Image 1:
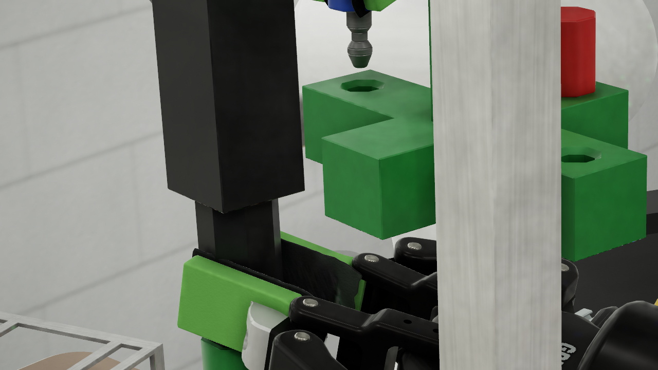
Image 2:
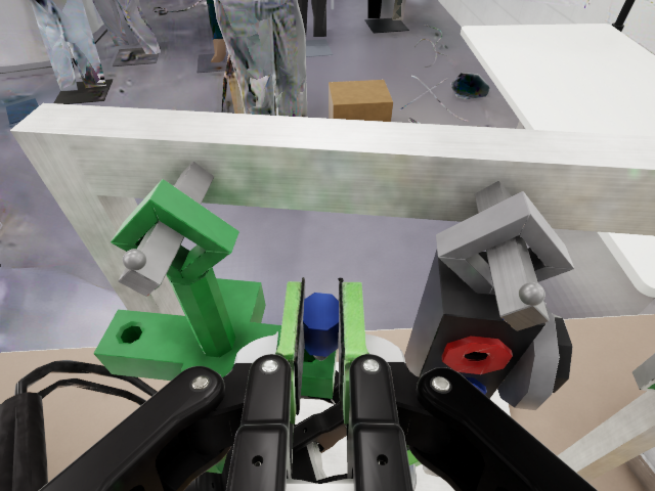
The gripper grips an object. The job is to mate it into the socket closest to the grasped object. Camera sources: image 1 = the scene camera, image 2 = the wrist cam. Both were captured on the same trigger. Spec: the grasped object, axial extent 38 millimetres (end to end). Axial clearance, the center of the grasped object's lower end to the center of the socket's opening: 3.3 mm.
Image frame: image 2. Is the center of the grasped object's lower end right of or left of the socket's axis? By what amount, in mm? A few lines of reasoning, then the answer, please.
Lower end at x=320, y=357, socket at x=308, y=351
Gap along the axis ≈ 3.3 mm
Pushed straight in, it lands at x=320, y=360
Its miss has a component of 11.4 px right
Scale that way ≈ 2.25 px/mm
Offset = 11.4 / 2.25 = 5.1 mm
Final answer: 5.1 mm right
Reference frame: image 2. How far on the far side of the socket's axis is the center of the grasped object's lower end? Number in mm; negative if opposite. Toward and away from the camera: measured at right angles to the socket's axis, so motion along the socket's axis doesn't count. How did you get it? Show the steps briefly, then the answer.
Image 2: lower end at x=320, y=357, socket at x=308, y=351
Image 1: lower end at x=360, y=67, socket at x=362, y=85
Let g be the gap along the axis, d the offset away from image 2's camera, and s the offset to the right in image 2
s ≈ 5.1 mm
In image 2 it looks -3.0 mm out along the axis: 0.48 g + 0.88 d - 0.03 s = -3.0
In image 1 it looks 5.2 mm out along the axis: 0.96 g - 0.2 d + 0.19 s = 5.2
Solving: g = 3.4 mm, d = -5.1 mm
Final answer: -5.1
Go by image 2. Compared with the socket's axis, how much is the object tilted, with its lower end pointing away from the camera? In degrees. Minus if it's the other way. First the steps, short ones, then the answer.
If it were straight, the object would be seen about 27° from end-on
It's seen about 26° from end-on
Its top leans 27 - 26 = 1° closer to the camera, so its lower end points farther from the camera
Final answer: 1
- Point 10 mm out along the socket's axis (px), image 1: x=360, y=50
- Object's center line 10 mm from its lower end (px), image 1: x=359, y=31
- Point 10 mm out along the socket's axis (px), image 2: x=308, y=339
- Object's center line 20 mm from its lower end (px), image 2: x=320, y=334
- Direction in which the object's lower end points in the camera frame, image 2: [-0.01, 0.66, 0.75]
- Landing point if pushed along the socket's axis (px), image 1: x=360, y=78
